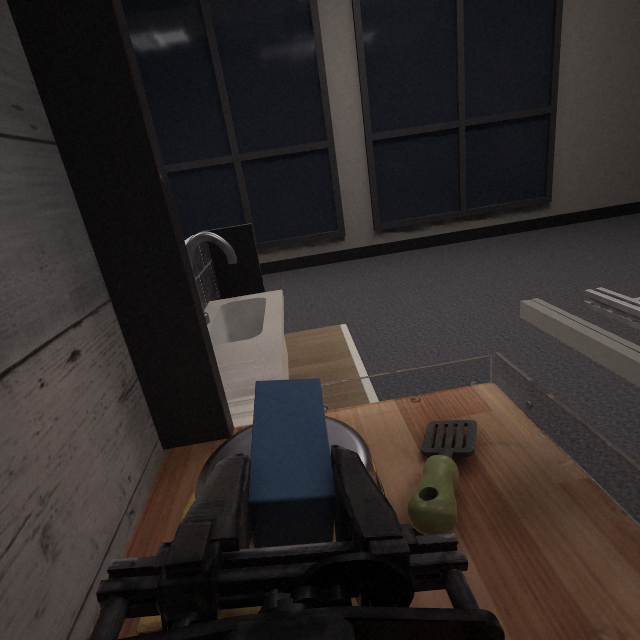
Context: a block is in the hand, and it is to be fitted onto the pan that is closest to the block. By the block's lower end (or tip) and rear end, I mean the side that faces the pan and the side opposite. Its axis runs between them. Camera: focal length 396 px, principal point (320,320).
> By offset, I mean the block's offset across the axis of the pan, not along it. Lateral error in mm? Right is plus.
2.5 mm
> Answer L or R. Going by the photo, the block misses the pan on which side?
R
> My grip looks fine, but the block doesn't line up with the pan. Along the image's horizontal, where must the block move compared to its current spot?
To the left of it.
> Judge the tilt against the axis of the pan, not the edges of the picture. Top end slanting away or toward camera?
toward
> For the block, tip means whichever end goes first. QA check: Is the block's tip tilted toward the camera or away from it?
The tip is tilted 14° away from the camera.
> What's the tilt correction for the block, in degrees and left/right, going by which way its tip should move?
6° right
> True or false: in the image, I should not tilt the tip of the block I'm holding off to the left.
True
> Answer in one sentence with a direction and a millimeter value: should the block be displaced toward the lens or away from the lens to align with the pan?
It should be displaced 26.2 mm away from the lens.
